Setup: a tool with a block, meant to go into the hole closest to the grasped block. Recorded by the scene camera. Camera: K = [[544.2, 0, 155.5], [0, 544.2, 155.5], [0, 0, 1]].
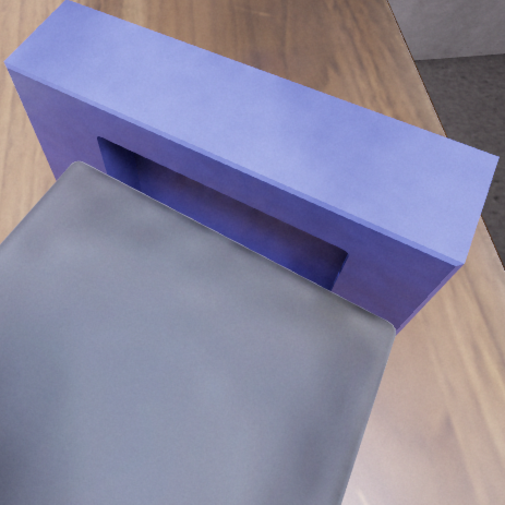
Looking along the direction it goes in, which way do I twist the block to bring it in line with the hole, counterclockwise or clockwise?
Twist it 4° counterclockwise.

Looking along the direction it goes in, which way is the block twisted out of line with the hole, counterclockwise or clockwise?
It's twisted 4° clockwise out of line.

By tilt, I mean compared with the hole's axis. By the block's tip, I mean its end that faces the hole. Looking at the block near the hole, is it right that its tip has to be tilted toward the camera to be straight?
Yes

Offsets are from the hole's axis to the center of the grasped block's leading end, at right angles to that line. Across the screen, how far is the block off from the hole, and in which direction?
5 mm to the right

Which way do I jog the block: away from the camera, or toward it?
away

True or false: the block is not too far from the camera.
True
